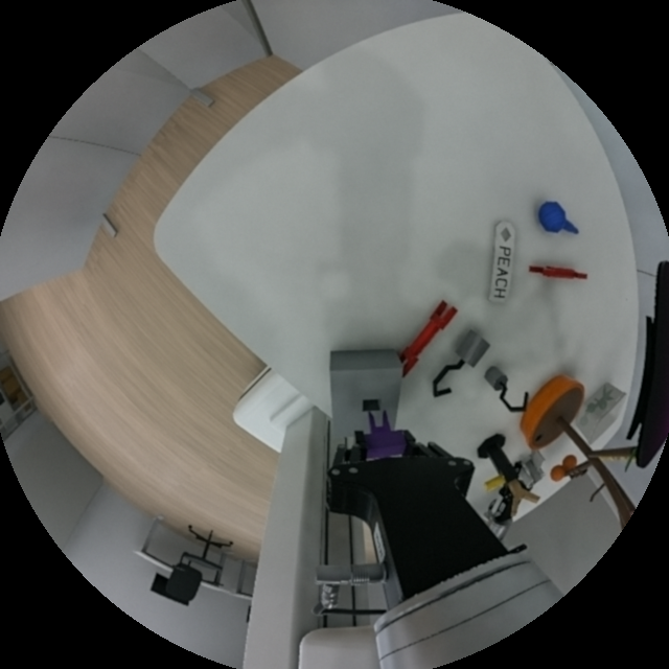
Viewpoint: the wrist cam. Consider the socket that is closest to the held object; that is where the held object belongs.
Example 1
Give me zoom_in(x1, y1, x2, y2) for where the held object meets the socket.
zoom_in(330, 380, 440, 490)
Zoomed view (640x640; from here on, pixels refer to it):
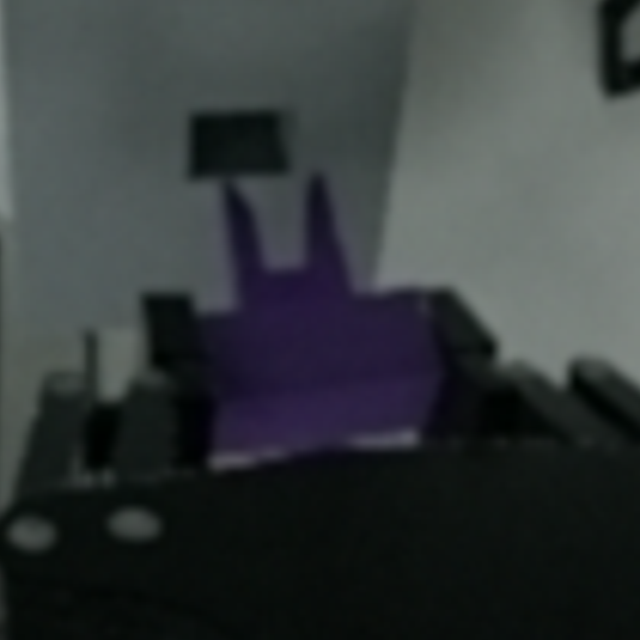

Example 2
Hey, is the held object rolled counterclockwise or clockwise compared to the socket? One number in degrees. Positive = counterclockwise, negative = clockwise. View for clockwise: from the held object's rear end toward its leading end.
4

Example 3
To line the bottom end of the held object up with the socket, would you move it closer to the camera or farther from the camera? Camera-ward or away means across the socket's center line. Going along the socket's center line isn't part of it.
Closer
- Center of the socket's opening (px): [241, 144]
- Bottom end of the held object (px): [273, 207]
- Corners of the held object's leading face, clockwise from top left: [220, 182], [323, 169], [323, 230], [223, 242]
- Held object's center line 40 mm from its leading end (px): [312, 398]
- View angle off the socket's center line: 40°
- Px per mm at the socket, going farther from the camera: 4.8
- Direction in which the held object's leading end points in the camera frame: [0.00, -0.38, 0.93]
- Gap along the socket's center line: 8.6 mm
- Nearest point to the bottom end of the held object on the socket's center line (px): [248, 179]
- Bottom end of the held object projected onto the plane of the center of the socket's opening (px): [265, 172]
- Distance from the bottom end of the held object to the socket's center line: 7.4 mm
